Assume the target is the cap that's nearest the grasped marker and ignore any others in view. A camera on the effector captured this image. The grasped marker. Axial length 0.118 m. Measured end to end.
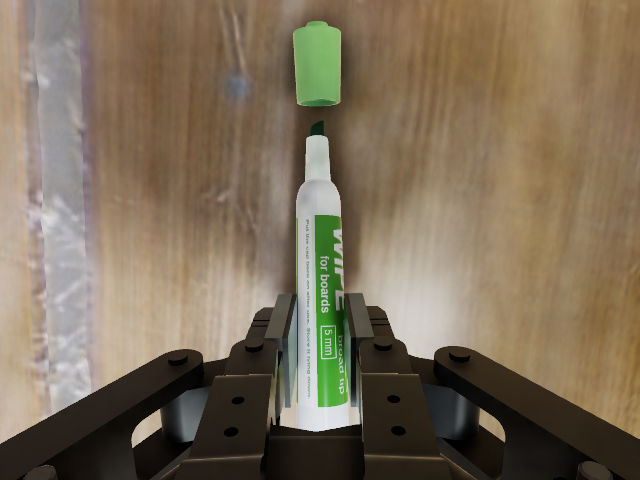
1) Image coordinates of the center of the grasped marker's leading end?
(319, 120)
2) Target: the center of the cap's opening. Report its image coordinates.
(318, 103)
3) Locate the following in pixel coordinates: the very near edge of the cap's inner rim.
(318, 100)
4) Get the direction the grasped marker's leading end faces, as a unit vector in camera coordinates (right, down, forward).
[-0.02, -0.99, 0.10]
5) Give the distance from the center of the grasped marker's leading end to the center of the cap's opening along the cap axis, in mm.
6 mm
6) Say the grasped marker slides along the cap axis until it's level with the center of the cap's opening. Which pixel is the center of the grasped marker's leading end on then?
(318, 103)
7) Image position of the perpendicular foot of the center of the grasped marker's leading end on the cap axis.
(319, 120)
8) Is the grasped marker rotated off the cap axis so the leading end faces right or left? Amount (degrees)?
Right, 0.3°
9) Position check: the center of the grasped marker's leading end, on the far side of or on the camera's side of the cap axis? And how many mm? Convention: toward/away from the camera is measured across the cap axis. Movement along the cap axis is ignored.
Unclear from this view: somewhere between 4 mm to the camera's side and 6 mm to the far side. A closer look or another angle would help.
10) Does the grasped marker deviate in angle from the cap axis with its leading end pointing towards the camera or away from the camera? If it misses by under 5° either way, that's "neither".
Away
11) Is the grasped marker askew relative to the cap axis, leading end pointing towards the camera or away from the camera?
Away
